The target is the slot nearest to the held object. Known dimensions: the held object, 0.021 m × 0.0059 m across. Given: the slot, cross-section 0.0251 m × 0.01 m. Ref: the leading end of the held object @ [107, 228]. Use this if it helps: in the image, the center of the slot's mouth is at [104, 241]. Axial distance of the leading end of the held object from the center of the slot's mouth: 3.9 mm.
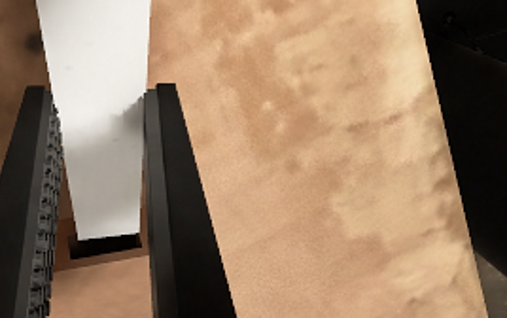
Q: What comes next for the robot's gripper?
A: Swing the held object's rear end 13° further from the camera, pivoting on its leading end. Twist it 4° anticlockwise, as seen from its rear end. Move the held object 2 mm to the left and 3 mm nearer to the camera. Then guide it straight in.
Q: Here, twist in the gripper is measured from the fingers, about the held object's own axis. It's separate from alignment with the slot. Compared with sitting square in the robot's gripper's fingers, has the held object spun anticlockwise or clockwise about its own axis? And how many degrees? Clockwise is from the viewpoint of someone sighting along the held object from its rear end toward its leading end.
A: Anticlockwise, 7°
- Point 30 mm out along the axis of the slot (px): [98, 188]
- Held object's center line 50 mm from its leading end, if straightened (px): [98, 129]
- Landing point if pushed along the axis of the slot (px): [108, 234]
